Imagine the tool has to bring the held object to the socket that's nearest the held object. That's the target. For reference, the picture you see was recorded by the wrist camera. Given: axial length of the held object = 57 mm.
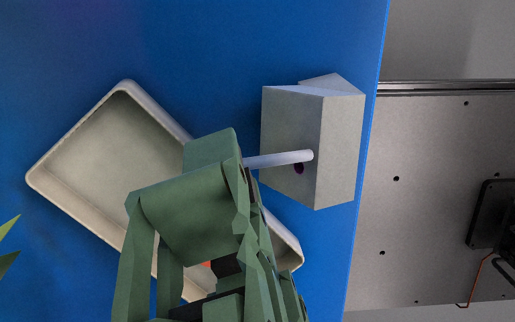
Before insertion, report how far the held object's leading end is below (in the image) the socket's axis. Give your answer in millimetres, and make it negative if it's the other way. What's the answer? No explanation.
-5.1
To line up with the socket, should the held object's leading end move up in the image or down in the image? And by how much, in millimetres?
5.1 mm down
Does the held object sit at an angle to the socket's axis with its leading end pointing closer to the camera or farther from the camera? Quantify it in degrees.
12° closer
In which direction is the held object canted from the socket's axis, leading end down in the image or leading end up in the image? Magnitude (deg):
2° down
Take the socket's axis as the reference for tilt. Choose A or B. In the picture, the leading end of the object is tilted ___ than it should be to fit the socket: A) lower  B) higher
A
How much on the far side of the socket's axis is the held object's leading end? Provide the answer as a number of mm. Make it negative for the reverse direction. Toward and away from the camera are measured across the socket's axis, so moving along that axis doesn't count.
-13.0
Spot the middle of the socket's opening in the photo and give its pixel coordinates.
[298, 166]
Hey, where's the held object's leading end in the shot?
[311, 154]
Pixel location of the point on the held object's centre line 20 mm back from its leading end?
[275, 159]
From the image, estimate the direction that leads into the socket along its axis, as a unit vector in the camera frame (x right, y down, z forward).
[0.83, -0.13, 0.55]
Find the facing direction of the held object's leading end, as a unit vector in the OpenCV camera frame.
[0.92, -0.12, 0.36]
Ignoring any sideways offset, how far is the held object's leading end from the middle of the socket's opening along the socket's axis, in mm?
1.0 mm
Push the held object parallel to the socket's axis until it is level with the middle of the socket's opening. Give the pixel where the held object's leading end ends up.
[312, 154]
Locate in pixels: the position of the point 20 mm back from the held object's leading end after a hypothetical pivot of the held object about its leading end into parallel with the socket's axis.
[280, 159]
